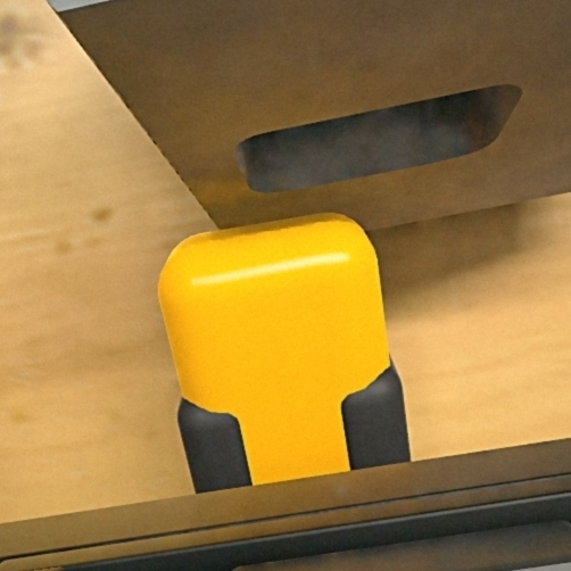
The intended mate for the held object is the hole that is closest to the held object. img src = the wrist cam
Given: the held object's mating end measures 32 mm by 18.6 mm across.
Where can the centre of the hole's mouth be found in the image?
(372, 146)
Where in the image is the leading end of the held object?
(259, 229)
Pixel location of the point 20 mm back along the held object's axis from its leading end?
(283, 359)
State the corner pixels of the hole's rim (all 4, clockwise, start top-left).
(227, 140), (532, 77), (488, 152), (253, 198)
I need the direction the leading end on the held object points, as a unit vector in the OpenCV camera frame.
[-0.17, -0.94, -0.30]
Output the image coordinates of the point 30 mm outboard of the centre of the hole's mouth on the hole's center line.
(426, 390)
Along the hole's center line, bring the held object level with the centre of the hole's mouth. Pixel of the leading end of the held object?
(254, 193)
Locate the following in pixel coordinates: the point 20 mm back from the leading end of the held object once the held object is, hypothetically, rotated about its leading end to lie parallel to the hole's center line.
(284, 375)
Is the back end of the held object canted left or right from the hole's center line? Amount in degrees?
2.1 deg left
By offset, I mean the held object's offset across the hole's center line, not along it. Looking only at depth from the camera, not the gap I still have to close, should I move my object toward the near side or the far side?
Toward the near side.
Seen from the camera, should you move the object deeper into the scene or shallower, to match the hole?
Shallower
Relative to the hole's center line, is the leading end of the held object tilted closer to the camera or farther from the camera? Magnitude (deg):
30.8 deg closer
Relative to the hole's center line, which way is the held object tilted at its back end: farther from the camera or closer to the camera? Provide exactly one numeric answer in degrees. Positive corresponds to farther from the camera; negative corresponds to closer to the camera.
30.8
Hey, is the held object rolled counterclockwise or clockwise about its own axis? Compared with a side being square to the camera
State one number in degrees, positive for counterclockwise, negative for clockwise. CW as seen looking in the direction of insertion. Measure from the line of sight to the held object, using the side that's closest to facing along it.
3.5
